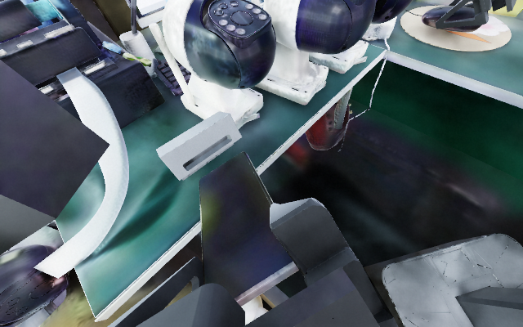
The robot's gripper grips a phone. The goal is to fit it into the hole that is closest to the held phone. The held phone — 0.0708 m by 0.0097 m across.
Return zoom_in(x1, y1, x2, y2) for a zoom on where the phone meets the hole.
zoom_in(150, 60, 410, 320)
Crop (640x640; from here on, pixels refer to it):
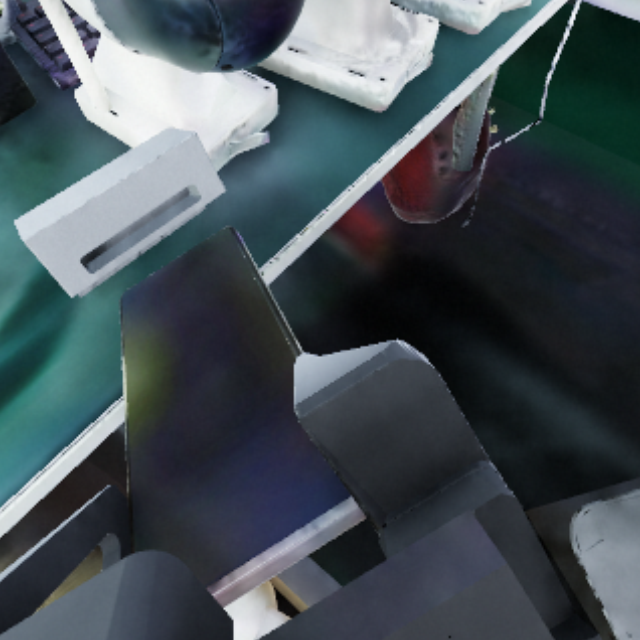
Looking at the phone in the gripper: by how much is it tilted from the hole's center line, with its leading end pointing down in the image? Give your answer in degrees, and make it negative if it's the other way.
-10
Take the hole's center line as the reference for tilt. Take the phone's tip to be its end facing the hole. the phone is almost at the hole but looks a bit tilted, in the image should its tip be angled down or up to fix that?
its tip should be angled down.
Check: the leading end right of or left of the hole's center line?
right
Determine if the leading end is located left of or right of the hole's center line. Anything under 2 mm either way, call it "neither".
right
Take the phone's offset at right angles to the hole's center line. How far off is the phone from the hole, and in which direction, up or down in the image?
18.2 mm down
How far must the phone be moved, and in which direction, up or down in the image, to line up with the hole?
18.2 mm up
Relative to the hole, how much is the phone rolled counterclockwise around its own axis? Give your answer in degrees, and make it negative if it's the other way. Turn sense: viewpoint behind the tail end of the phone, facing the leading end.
+6
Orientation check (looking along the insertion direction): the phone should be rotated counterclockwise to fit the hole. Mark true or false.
False
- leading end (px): [179, 264]
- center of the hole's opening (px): [144, 227]
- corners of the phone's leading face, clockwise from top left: [121, 292], [227, 223], [236, 236], [132, 303]
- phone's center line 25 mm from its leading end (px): [186, 289]
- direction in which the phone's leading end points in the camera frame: [-0.30, -0.48, 0.82]
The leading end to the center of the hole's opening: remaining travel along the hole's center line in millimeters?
Unclear from this far: about 0 to 24 mm. A closer look would settle it.
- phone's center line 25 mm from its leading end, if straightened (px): [199, 279]
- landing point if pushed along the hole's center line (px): [168, 255]
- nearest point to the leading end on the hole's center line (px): [154, 235]
